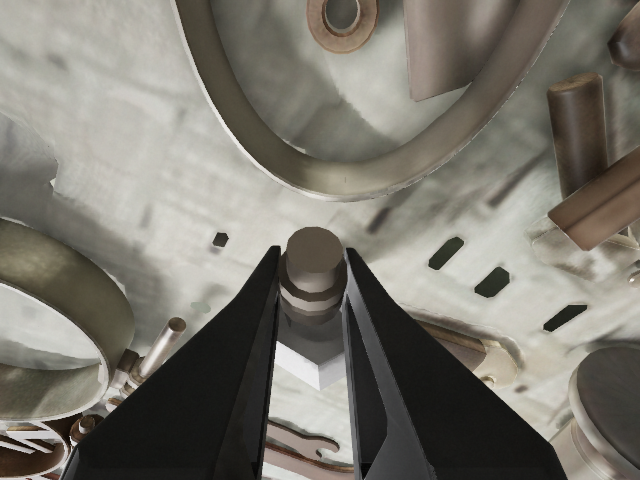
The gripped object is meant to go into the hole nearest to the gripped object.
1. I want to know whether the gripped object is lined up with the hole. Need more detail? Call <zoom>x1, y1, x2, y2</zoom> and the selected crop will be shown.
<zoom>220, 200, 380, 360</zoom>
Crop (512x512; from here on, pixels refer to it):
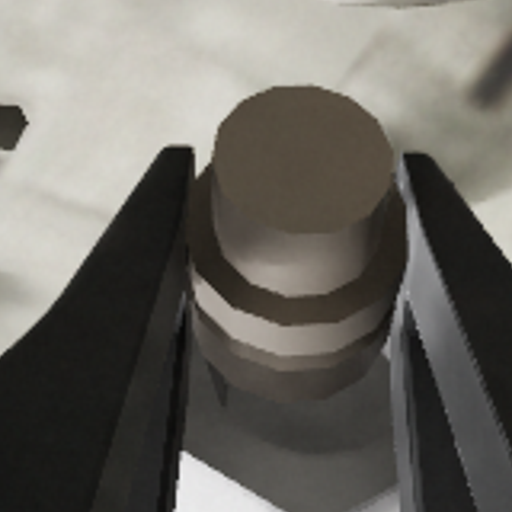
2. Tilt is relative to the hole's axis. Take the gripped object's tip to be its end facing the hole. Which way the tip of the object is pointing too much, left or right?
It points too much to the left.
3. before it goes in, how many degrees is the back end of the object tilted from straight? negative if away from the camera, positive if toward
+5.9°
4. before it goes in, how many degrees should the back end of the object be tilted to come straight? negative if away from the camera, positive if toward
-5.9°
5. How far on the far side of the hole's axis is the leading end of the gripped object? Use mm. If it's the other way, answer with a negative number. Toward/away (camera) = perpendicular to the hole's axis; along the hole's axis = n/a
2.9
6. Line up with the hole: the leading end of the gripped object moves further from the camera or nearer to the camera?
Nearer
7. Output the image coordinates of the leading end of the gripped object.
[290, 307]
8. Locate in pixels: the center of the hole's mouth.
[319, 348]
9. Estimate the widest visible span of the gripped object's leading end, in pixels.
201 px
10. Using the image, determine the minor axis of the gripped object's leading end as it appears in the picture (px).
180 px
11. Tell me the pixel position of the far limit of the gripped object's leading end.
[286, 220]
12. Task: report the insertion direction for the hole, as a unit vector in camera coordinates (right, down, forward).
[0.02, 0.66, 0.75]
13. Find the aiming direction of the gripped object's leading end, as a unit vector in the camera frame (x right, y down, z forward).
[-0.07, 0.59, 0.81]
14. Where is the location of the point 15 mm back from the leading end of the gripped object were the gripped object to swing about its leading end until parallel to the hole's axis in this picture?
[283, 224]
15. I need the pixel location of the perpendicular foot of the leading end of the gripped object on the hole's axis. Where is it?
[318, 329]
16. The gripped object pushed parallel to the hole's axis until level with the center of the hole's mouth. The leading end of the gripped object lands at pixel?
[292, 326]
